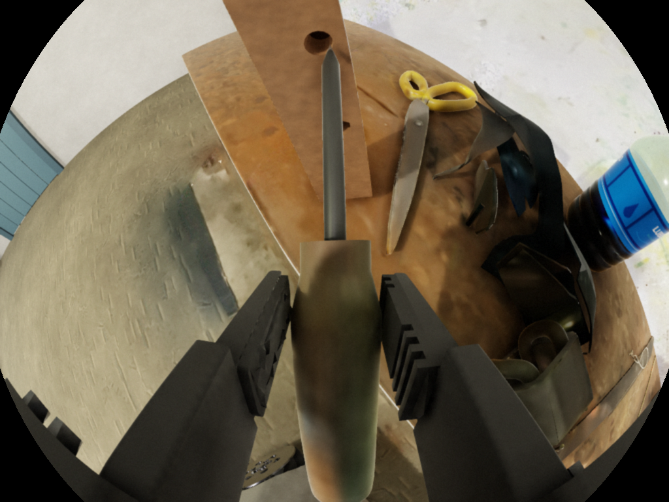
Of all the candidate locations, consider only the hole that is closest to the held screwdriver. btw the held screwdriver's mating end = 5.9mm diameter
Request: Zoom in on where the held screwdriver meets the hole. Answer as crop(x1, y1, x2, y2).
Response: crop(290, 0, 390, 100)
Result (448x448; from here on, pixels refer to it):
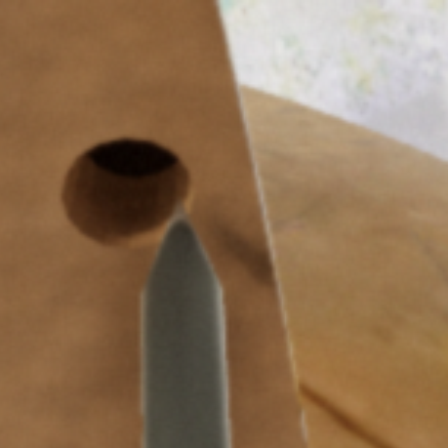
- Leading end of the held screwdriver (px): (179,196)
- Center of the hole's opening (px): (127,194)
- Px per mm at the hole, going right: 12.5
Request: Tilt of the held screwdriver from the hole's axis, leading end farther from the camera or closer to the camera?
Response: Closer
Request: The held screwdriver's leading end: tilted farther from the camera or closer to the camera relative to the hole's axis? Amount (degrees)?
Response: Closer, 21.2°
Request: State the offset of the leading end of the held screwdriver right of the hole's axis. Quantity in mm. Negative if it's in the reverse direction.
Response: +4.1
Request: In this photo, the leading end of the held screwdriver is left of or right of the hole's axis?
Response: Right
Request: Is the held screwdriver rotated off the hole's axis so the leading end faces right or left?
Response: Left
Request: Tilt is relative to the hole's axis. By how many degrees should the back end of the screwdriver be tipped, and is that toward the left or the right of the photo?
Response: 2.5°, toward the left.
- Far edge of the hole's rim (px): (125,248)
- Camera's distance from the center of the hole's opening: 9.9 cm
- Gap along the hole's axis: 0.2 mm
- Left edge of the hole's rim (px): (60,193)
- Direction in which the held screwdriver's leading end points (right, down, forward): [-0.03, -1.00, 0.00]
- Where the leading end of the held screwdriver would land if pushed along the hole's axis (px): (179,196)
